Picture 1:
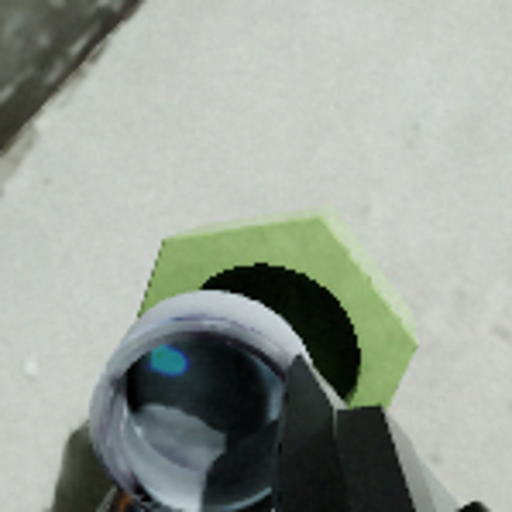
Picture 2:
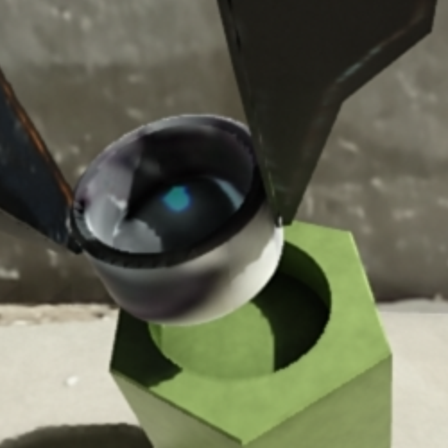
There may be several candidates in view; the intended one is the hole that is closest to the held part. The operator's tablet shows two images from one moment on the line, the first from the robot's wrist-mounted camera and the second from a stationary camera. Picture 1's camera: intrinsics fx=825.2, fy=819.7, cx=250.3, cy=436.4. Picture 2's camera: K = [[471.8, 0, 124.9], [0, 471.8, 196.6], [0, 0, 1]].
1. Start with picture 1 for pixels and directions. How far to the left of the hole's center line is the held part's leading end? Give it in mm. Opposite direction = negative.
5.6

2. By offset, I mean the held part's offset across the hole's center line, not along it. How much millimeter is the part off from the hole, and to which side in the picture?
5.6 mm to the left

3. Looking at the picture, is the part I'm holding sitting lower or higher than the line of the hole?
lower

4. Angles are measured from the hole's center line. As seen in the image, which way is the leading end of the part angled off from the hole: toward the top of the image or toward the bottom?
top

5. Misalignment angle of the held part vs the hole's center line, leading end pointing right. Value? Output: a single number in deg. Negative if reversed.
-4

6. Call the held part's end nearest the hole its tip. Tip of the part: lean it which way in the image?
Right
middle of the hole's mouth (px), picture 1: [261, 363]
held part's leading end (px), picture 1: [213, 388]
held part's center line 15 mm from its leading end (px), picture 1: [200, 431]
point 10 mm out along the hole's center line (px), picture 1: [252, 379]
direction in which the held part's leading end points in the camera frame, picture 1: [0.07, -0.43, 0.90]
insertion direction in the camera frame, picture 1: [0.15, -0.32, 0.94]
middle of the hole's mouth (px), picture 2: [233, 297]
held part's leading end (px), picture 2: [188, 246]
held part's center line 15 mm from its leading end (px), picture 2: [162, 183]
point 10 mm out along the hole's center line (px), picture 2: [222, 256]
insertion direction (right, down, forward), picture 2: [0.31, 0.76, 0.57]
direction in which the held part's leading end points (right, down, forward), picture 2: [0.34, 0.67, 0.66]
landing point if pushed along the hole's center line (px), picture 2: [203, 289]
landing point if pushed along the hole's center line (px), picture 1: [226, 370]
